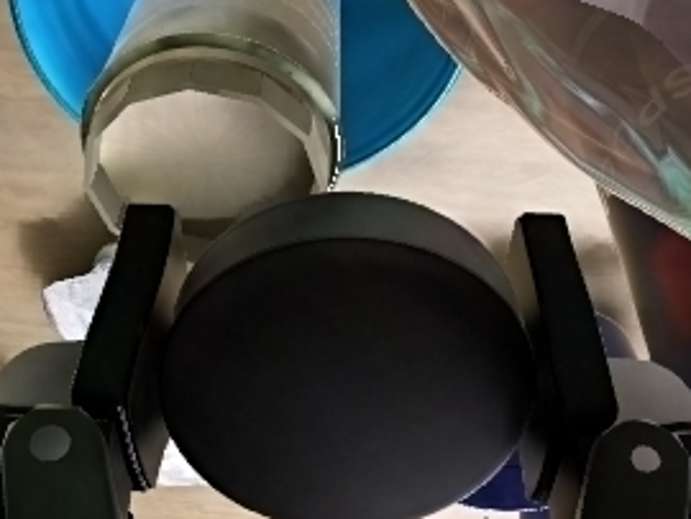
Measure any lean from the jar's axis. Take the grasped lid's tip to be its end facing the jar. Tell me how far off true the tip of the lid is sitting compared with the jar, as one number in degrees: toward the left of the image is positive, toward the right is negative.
-2°
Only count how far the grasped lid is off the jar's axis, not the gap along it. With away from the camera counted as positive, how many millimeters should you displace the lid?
3.4 mm
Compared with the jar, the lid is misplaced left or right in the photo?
Right
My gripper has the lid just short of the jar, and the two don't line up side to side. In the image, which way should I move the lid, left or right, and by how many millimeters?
Left, 25.0 mm
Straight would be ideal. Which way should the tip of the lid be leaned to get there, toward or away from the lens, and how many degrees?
Toward the lens, 18°
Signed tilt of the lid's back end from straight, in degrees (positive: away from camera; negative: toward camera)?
-18°
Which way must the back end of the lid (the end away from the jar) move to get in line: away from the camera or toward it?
Away from the camera
